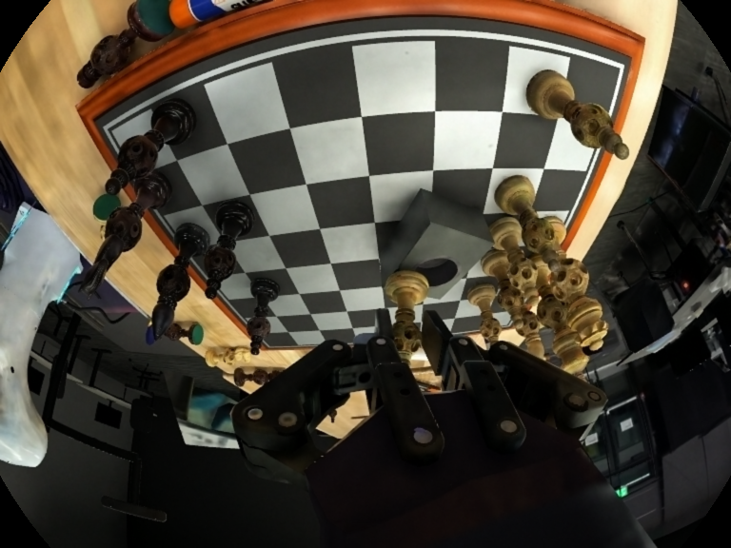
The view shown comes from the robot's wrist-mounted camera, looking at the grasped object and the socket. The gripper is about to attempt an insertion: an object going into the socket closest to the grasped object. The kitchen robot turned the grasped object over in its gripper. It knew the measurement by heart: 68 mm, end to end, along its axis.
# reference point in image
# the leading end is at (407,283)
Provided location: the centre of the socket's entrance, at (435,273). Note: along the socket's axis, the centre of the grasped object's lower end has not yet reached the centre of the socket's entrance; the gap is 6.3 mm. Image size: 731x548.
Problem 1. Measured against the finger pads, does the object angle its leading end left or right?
Right
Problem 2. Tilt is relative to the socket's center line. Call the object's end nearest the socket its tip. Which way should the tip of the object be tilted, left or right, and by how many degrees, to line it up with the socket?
Left, 8.9 degrees
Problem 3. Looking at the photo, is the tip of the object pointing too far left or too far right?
It's pointing too far right.
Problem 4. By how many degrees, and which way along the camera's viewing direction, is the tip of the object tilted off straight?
4.5° away from the camera
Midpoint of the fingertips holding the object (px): (405,323)
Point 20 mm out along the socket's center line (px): (440,297)
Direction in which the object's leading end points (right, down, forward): [0.14, -0.77, 0.63]
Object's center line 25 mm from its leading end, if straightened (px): (412,315)
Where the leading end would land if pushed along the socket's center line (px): (406,275)
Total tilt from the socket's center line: 9.9 degrees
